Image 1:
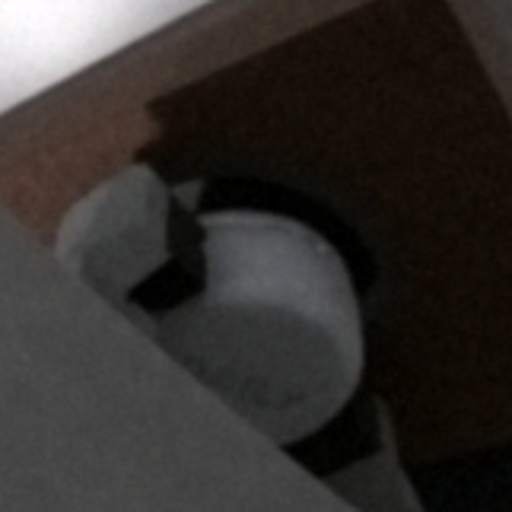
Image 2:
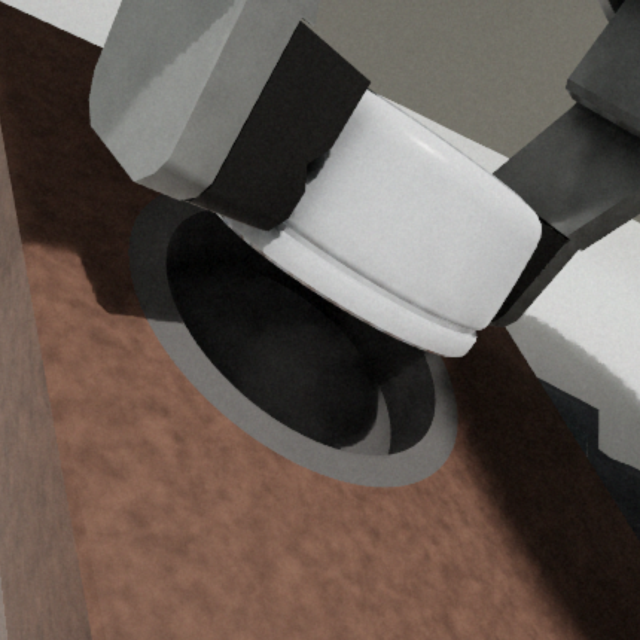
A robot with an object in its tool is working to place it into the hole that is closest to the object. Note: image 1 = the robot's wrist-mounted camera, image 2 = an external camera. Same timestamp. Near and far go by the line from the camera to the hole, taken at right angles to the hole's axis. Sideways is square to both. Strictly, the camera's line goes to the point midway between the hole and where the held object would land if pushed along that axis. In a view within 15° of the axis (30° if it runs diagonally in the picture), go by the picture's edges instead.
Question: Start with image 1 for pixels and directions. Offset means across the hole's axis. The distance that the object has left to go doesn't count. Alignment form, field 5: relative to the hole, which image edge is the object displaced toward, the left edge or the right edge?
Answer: Left edge
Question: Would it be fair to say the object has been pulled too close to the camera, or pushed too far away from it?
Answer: pulled
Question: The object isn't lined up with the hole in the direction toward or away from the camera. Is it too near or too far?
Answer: Too near
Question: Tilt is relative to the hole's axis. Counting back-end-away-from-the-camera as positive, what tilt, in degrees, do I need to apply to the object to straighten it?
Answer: 8 degrees
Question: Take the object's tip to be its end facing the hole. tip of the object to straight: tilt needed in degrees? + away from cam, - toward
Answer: -8°
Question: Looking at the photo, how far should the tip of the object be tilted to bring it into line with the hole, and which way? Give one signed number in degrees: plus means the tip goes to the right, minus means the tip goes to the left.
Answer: 16°
